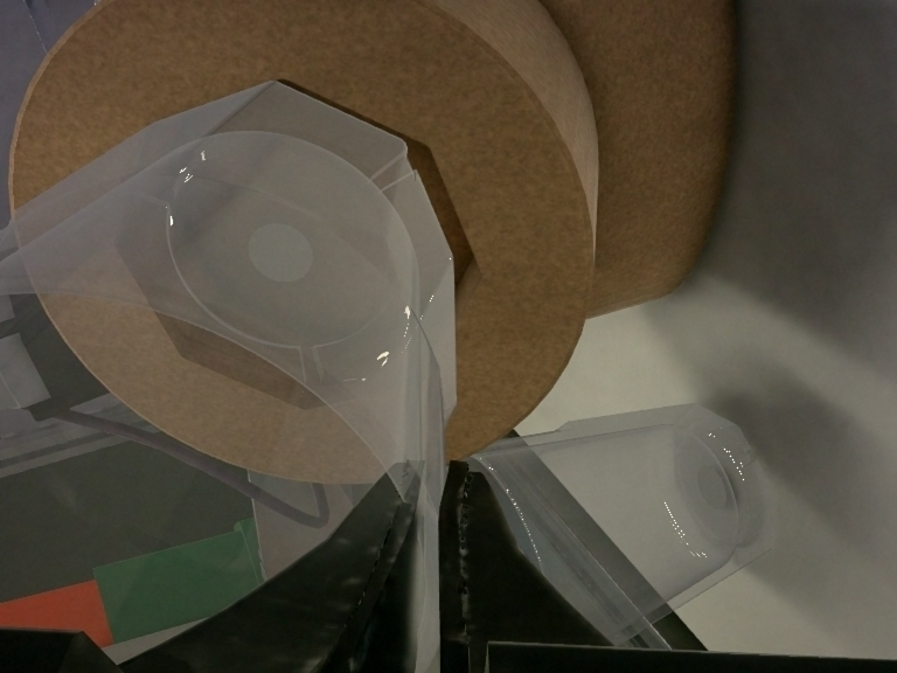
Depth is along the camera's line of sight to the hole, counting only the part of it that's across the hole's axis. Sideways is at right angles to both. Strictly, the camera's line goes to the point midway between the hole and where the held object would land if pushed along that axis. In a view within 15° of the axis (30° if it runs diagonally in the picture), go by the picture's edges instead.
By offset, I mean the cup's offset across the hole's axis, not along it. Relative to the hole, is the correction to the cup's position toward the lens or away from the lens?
Away from the lens
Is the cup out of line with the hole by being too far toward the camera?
Yes
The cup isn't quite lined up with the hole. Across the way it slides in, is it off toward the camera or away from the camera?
toward
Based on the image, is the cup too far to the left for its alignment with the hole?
Yes
